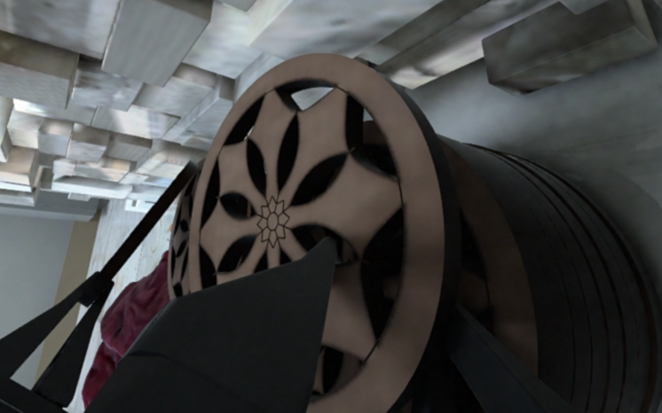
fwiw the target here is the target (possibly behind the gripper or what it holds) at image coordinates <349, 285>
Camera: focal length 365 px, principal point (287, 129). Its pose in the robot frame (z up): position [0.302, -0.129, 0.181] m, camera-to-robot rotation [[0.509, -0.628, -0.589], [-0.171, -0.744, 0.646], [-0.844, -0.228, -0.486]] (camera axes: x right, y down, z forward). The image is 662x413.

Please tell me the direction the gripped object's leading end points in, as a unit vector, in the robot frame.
[-0.12, 0.10, -0.99]
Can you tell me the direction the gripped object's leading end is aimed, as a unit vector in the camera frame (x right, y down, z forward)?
[0.75, 0.23, 0.62]
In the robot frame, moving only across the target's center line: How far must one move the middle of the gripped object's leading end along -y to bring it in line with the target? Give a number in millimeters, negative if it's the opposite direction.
23.4
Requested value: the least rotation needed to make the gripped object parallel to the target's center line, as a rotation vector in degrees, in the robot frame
[-6, -7, 0]
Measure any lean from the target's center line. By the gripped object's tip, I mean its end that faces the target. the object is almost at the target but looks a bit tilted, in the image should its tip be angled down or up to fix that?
its tip should be angled down.
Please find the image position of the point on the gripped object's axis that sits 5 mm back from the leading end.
(281, 222)
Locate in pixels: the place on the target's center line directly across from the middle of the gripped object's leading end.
(299, 284)
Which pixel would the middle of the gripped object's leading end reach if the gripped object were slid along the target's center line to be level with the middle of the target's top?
(337, 228)
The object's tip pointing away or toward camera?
away
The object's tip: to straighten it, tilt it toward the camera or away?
Toward, by 9°.
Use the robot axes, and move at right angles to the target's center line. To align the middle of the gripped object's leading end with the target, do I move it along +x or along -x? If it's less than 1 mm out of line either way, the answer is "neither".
-x
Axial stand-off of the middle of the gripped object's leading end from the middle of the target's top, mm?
23.8 mm
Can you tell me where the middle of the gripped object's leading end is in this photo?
(291, 223)
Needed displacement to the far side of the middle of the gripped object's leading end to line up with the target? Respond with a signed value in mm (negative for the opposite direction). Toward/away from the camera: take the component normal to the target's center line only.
-8.2
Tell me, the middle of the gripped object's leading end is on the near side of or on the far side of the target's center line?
Far side
